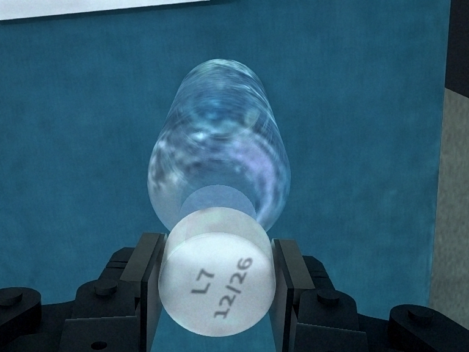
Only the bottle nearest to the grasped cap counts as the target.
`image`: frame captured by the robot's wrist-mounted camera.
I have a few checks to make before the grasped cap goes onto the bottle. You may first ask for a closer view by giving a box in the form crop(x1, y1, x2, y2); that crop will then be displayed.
crop(120, 150, 300, 330)
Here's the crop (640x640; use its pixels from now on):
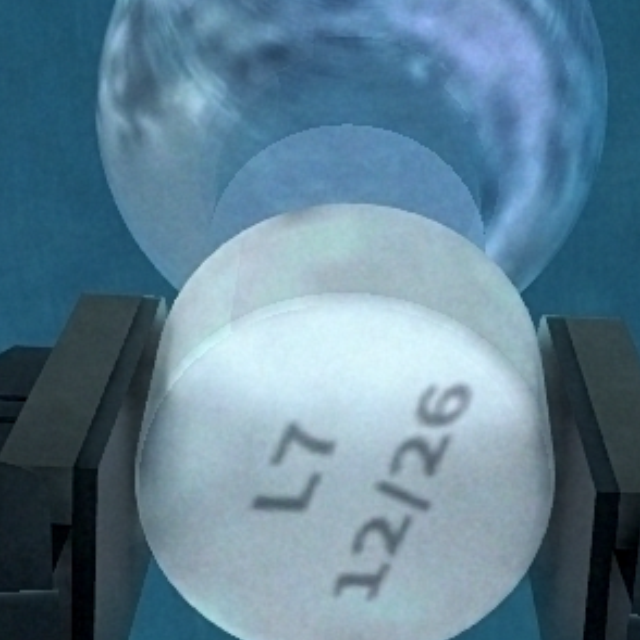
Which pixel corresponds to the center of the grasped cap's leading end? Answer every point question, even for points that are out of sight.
(349, 379)
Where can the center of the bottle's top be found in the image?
(347, 254)
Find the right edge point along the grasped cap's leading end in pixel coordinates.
(541, 381)
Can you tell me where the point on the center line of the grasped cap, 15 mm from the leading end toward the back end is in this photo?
(347, 472)
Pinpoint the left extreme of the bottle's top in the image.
(206, 253)
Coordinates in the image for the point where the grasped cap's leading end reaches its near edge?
(351, 201)
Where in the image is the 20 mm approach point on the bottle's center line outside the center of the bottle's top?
(345, 356)
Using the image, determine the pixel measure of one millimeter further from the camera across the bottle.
9.7
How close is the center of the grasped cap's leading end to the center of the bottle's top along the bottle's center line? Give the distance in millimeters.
20.5 mm
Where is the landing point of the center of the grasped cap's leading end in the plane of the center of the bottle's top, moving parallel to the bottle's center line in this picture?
(350, 273)
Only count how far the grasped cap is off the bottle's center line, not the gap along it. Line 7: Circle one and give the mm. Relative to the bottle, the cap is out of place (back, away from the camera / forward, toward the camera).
Back, away from the camera, 1.9 mm
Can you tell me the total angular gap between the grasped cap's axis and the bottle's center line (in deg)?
1 deg
